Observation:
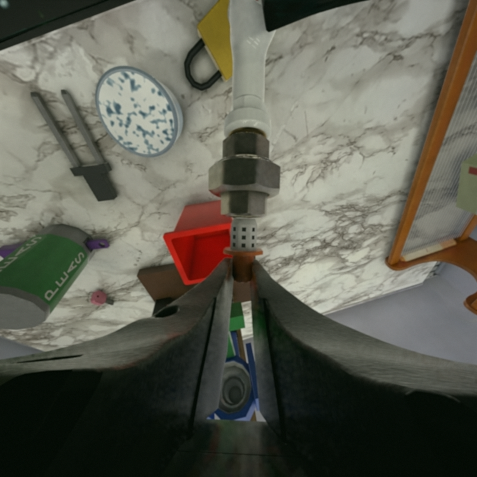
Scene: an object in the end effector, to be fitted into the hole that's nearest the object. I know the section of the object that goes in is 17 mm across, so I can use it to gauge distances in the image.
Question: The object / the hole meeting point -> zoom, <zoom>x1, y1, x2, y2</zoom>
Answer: <zoom>170, 180, 290, 300</zoom>
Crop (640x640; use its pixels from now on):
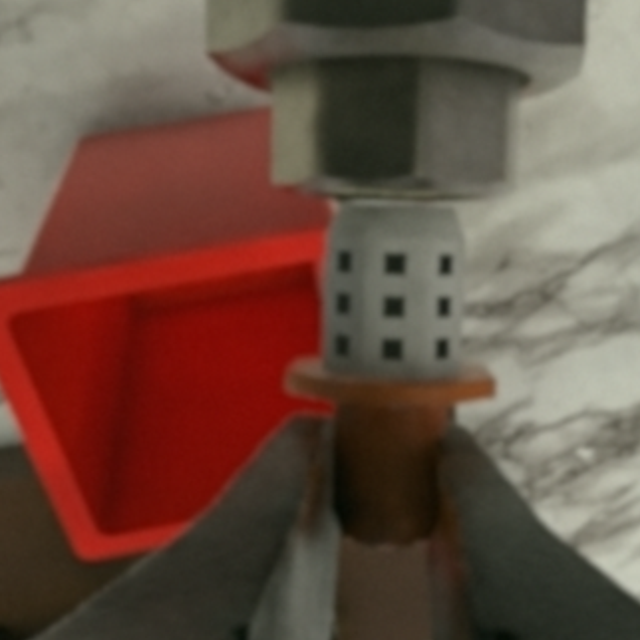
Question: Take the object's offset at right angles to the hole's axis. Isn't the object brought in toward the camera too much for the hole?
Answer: No
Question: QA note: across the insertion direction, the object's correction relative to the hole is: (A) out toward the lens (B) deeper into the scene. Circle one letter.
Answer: A
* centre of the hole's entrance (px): (395,195)
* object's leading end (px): (396,205)
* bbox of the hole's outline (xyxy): [310, 189, 481, 200]
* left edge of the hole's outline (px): (311,193)
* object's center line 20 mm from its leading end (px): (391,364)
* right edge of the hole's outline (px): (481,196)
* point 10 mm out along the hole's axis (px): (393,283)
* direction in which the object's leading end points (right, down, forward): [0.03, -1.00, -0.09]
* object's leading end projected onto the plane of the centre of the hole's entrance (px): (396,200)
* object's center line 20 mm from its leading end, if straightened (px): (392,365)
